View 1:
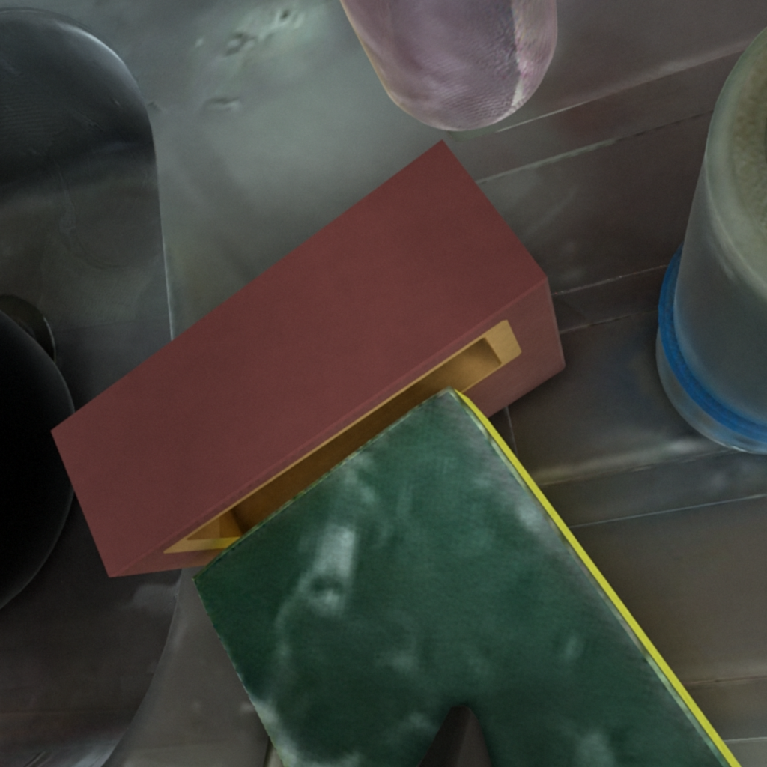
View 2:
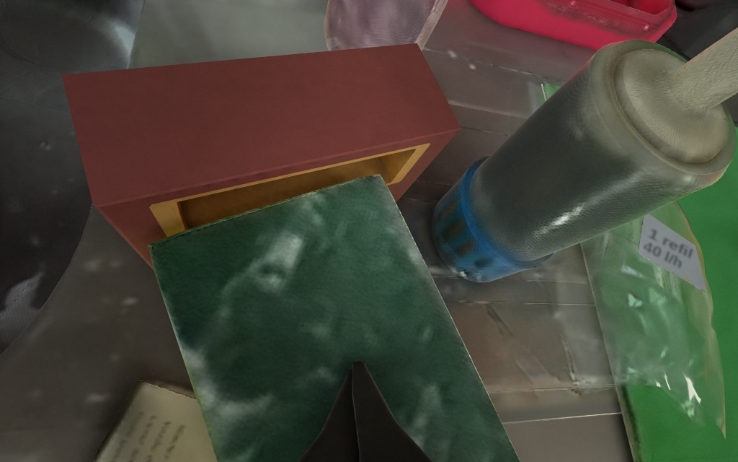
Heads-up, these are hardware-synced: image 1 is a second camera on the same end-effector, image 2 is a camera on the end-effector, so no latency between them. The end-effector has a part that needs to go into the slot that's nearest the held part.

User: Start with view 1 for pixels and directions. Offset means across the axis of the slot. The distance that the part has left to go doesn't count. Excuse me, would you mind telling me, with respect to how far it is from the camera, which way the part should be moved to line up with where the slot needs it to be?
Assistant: Nearer the camera
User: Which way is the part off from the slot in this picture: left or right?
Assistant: left
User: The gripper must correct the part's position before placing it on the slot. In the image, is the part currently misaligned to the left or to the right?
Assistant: To the left
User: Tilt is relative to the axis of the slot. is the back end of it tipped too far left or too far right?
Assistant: right
